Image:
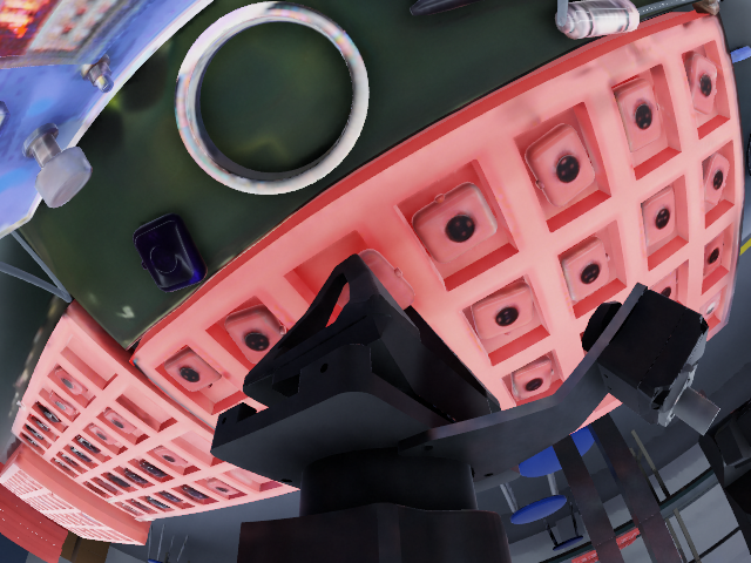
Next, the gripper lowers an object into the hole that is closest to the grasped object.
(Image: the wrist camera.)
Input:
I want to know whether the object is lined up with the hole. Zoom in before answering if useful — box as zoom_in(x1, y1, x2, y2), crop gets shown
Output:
zoom_in(180, 140, 470, 430)
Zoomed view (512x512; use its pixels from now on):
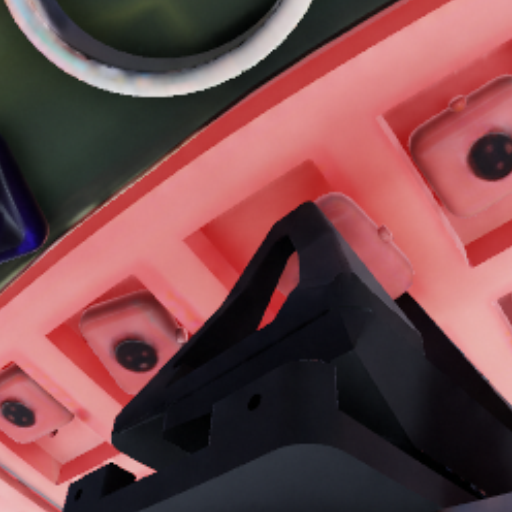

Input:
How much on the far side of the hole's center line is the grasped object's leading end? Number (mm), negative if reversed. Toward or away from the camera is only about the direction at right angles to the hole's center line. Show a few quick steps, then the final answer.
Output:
Leading end at x=335, y=259, hole at x=301, y=271
Gap along the axis ≈ 3.9 mm
Pushed straight in, it lands at x=334, y=253
Its miss has a component of 16.7 px towards the camera
Scale that way ≈ 2.7 px/mm
Offset = 16.7 / 2.7 = 6.2 mm
Answer: -6.2

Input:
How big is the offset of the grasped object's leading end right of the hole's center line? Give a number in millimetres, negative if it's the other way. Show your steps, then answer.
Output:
Leading end at x=335, y=259, hole at x=301, y=271
Gap along the axis ≈ 3.9 mm
Pushed straight in, it lands at x=334, y=253
Its miss has a component of 34.0 px right
Scale that way ≈ 3.2 px/mm
Offset = 34.0 / 3.2 = 10.6 mm
Answer: +10.6

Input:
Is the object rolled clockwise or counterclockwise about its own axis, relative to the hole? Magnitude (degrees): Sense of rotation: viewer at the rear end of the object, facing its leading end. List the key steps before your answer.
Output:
Across its leading end, its midline runs from x=293, y=290 to x=379, y=226
Matched to the hole, that would run from x=289, y=287 to x=383, y=231
So it's rolled about 7° counterclockwise
Answer: Counterclockwise, 7°

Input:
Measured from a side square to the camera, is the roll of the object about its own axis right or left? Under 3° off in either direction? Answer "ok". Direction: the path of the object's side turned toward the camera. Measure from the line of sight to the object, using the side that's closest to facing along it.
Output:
Left
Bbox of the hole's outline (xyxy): [181, 156, 414, 363]
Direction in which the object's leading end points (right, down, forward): [-0.13, -0.56, 0.82]
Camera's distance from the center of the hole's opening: 19.2 cm
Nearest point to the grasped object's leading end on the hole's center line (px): x=301, y=278
